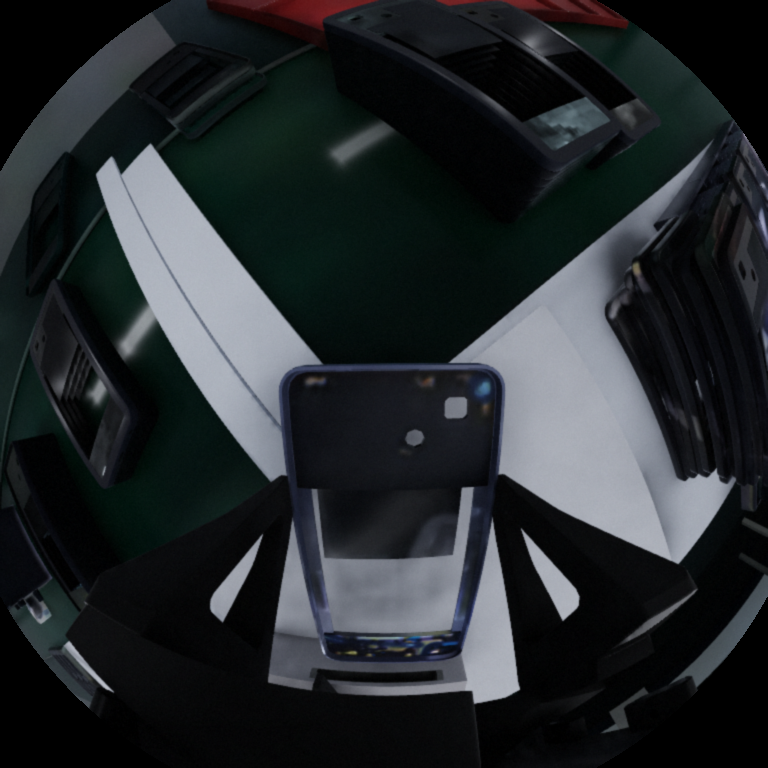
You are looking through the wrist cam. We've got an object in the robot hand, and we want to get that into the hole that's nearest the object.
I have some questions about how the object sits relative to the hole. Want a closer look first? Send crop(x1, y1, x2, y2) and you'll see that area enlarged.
crop(200, 318, 650, 768)
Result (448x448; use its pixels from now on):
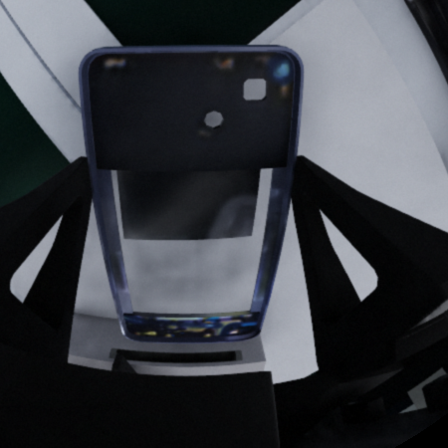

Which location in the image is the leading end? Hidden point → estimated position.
[191, 339]

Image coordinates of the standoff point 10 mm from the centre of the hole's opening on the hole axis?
[174, 350]

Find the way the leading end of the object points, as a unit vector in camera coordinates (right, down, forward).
[0.01, 0.99, 0.13]

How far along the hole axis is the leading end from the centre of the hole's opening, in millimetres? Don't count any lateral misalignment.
32.3 mm

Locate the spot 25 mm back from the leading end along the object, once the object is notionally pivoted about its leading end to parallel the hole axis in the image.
[190, 315]

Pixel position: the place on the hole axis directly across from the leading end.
[172, 333]

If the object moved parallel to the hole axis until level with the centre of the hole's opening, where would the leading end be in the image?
[192, 363]

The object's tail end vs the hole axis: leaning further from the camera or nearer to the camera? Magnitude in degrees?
4° nearer

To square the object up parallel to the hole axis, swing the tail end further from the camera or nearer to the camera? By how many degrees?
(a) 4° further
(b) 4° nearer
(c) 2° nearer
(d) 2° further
a

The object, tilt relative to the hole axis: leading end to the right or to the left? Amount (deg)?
1° left

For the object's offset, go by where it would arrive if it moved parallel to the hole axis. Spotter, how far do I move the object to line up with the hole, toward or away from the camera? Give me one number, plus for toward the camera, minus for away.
-5.7 mm

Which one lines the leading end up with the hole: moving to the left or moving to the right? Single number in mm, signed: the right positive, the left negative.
-10.7

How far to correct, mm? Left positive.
10.7 mm
